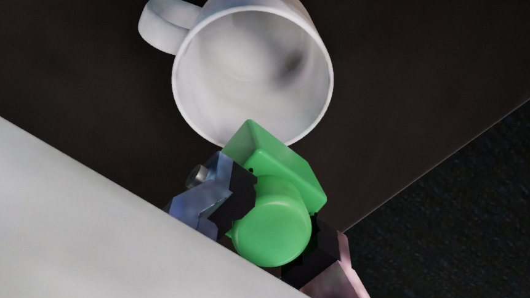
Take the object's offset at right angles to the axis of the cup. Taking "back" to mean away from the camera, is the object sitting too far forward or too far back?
too far back

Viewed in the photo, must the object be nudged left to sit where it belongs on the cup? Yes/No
Yes

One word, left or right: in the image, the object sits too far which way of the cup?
right

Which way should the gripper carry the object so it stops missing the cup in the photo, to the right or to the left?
It should carry it to the left.

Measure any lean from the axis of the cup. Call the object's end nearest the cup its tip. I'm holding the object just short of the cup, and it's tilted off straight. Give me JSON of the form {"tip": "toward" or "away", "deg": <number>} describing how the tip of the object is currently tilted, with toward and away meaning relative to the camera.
{"tip": "away", "deg": 14}

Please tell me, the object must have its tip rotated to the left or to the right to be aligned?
To the right.

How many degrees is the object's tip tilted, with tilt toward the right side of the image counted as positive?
-7°
